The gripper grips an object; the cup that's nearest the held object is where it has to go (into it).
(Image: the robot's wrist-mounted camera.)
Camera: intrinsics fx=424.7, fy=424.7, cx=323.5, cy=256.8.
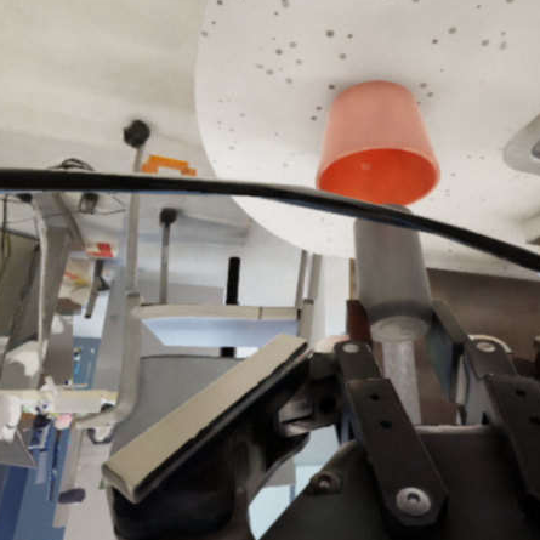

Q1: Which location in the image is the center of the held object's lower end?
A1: (384, 222)
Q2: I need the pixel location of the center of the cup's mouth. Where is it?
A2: (377, 184)
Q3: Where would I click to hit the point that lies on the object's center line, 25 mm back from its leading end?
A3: (390, 268)
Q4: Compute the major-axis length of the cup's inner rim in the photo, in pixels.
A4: 117
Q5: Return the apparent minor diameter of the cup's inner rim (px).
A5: 62
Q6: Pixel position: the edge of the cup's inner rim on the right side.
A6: (436, 178)
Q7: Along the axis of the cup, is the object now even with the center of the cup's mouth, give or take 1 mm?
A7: no
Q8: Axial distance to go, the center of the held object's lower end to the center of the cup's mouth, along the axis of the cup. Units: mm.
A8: 20.4 mm
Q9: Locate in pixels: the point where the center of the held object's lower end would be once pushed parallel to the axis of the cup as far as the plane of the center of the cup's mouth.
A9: (381, 182)
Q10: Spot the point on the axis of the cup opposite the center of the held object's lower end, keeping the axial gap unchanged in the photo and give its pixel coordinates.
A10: (379, 223)
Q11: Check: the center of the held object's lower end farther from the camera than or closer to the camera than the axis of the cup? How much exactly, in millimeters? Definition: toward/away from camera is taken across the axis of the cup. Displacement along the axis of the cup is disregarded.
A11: 0.8 mm closer
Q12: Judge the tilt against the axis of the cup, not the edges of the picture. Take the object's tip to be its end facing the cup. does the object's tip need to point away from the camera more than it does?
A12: no
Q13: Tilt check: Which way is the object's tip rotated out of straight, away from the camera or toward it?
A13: The tip is rotated 15° away from the camera.
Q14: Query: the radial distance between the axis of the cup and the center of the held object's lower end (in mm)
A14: 2.3
